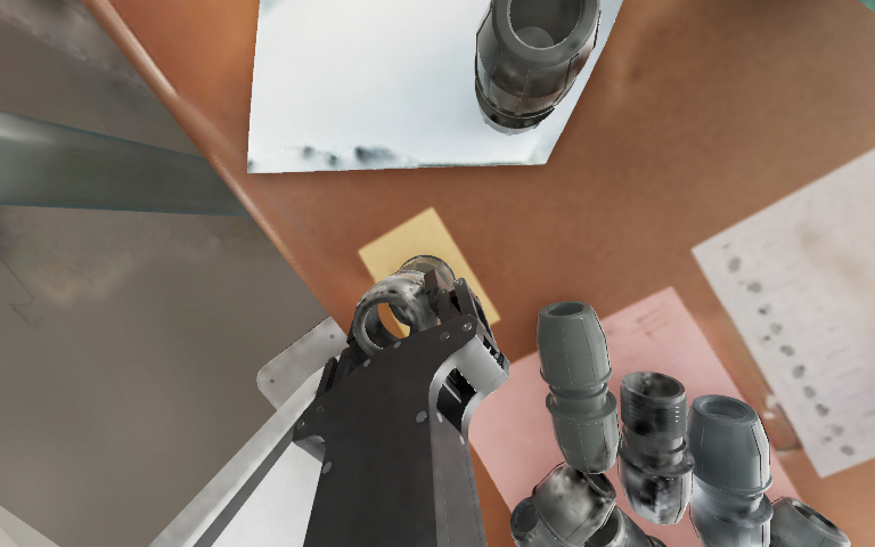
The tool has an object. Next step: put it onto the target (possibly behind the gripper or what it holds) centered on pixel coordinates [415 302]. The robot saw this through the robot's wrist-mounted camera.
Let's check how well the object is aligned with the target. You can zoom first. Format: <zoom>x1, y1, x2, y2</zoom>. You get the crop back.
<zoom>370, 270, 490, 390</zoom>
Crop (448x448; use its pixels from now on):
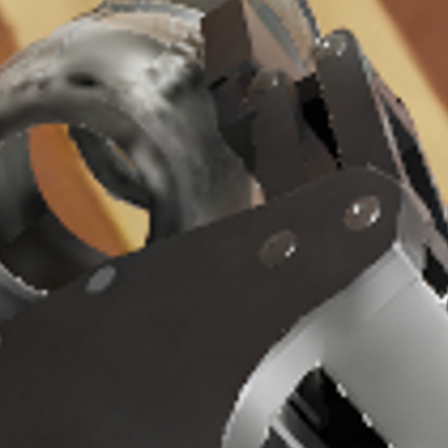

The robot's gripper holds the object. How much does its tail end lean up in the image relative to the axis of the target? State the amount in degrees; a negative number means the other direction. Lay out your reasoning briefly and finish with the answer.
Leading end at (146, 143)
30 mm back along its center line: (94, 185)
If it were straight, that would be at (104, 208)
The difference has a component of 22.3 px up in the image
At about 6.81 px/mm, that's 22.3 / 6.81 = 3.3 mm
Its tail end leans asin(3.3 / 30) = 6° that way, so its leading end points down in the image
So: 6

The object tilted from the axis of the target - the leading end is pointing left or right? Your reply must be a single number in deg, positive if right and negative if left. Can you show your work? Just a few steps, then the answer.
Leading end at (146, 143)
30 mm back along its center line: (94, 185)
If it were straight, that would be at (104, 208)
The difference has a component of 10.3 px left
At about 7.04 px/mm, that's 10.3 / 7.04 = 1.5 mm
Its tail end leans asin(1.5 / 30) = 3° that way, so its leading end points right
So: 3

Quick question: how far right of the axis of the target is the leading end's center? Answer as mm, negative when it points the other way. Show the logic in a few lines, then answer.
Leading end at (146, 143), target at (168, 121)
Gap along the axis ≈ 7.3 mm
Pushed straight on, it lands at (154, 130)
Its miss has a component of 13.3 px left
Scale that way ≈ 5.88 px/mm
Offset = 13.3 / 5.88 = 2.3 mm
So: -2.3

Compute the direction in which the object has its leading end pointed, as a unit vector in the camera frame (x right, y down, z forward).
[0.16, -0.10, 0.98]
